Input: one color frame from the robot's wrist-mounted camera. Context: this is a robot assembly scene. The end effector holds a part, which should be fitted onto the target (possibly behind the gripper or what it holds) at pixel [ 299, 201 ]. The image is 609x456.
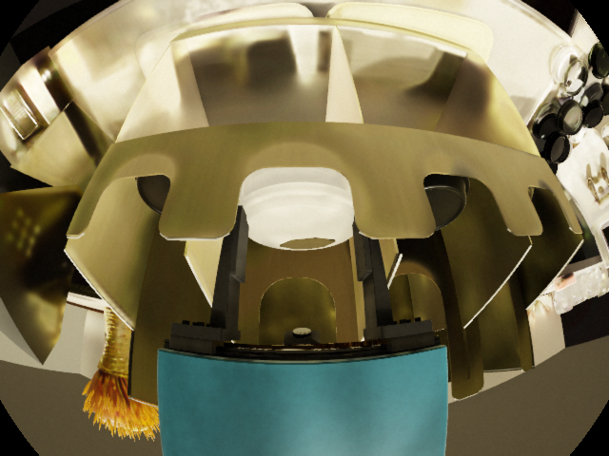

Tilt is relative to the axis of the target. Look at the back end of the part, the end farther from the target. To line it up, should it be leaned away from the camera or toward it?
Toward it

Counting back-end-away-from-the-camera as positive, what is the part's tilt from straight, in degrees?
7 degrees
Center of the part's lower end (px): (300, 217)
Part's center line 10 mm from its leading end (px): (300, 230)
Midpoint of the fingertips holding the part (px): (300, 213)
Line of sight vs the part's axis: 64 deg
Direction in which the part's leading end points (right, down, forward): [-0.02, -0.92, 0.39]

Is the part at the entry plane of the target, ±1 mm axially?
No
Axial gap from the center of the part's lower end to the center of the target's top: 11.7 mm
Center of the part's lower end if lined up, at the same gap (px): (299, 215)
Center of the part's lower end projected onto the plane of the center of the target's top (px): (300, 204)
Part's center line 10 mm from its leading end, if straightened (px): (300, 229)
